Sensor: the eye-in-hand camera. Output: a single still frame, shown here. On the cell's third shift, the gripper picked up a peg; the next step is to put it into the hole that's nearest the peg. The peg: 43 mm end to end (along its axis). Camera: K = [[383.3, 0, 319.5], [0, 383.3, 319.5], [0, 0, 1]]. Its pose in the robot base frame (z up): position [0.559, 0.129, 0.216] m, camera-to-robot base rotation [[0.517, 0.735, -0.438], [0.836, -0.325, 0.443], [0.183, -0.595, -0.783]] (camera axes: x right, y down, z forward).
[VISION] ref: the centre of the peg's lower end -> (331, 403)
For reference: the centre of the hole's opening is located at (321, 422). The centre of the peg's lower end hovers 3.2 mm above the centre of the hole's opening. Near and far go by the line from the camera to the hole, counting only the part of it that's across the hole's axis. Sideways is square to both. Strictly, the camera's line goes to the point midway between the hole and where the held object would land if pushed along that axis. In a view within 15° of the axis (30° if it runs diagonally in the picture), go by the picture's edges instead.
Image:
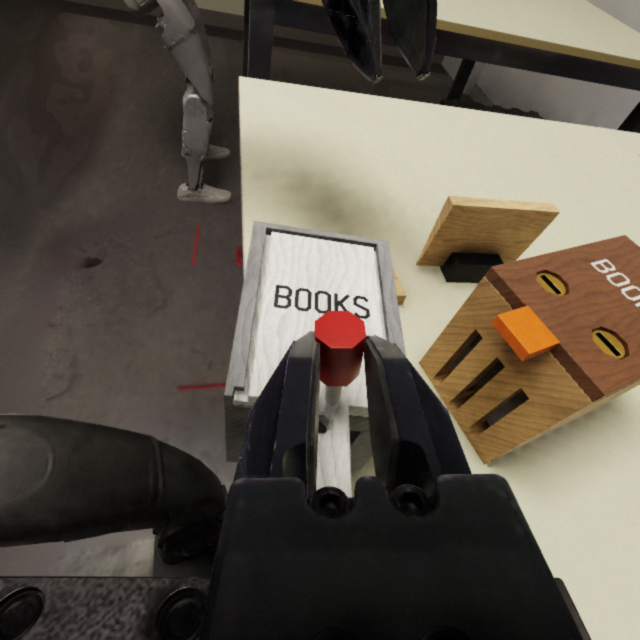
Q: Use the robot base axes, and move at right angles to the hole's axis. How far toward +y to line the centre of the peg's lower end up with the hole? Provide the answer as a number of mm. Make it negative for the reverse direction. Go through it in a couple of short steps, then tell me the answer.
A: Move to the right ≈ -0.4 mm, along [0.83, 0.55, 0.00]
Move further from the camera ≈ -7.6 mm, along [-0.55, 0.83, 0.00]
y: -0.4 × 0.55 + -7.6 × 0.83 = -6.5 mm
So: -6.5
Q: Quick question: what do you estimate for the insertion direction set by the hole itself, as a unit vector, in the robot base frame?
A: [0.00, 0.00, -1.00]
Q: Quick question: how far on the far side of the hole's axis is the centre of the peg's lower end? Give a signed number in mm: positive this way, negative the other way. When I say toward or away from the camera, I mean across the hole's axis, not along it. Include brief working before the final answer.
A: Bottom at (331, 403), hole at (321, 422)
Gap along the axis ≈ 3.2 mm
Pushed straight in, it lands at (330, 406)
Its miss has a component of 18.4 px further from the camera
Scale that way ≈ 2.42 px/mm
Offset = 18.4 / 2.42 = 7.6 mm
So: +7.6
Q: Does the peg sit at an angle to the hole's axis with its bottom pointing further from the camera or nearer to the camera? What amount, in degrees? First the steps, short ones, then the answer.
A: Bottom at (331, 403)
30 mm back along its center line: (337, 355)
If it were straight, that would be at (351, 363)
The difference has a component of 1.9 px further from the camera
At about 2.59 px/mm, that's 1.9 / 2.59 = 0.7 mm
Its back end leans asin(0.7 / 30) = 1° that way, so its bottom points nearer to the camera
So: nearer, 1°
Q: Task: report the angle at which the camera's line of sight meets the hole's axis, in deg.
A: 25°
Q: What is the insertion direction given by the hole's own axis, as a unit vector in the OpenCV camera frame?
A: [-0.18, 0.59, 0.78]
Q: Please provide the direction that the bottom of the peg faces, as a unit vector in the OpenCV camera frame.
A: [-0.03, 0.68, 0.73]
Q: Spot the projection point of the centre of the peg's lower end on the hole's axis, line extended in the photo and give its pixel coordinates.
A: (322, 419)
